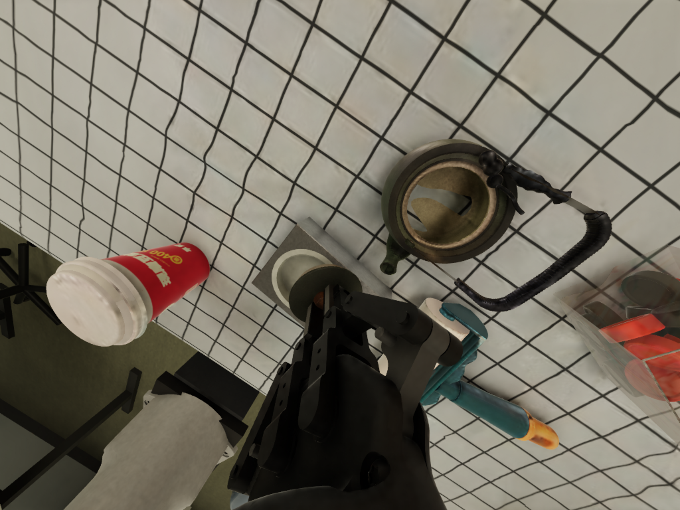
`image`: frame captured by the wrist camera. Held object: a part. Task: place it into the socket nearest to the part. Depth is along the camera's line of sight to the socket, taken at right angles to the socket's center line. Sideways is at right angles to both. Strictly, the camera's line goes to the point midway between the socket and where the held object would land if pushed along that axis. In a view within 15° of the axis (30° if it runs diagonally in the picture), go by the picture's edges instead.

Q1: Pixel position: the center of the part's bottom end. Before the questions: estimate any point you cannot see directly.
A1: (324, 288)

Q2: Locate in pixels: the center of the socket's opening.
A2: (305, 284)

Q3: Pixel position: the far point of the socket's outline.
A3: (292, 305)

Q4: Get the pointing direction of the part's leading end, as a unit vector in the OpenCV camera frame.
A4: [-0.22, -0.50, 0.84]

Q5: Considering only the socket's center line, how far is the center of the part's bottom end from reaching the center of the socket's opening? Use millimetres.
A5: 20 mm

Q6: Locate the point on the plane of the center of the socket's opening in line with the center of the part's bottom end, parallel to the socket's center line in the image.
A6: (330, 278)

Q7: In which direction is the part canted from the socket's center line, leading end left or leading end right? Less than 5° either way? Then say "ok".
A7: left

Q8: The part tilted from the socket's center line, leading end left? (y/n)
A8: yes

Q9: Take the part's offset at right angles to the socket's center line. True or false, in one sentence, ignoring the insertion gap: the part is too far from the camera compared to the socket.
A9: False, it is not too far from the camera.

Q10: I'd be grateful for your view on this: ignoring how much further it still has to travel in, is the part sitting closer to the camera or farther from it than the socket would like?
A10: closer
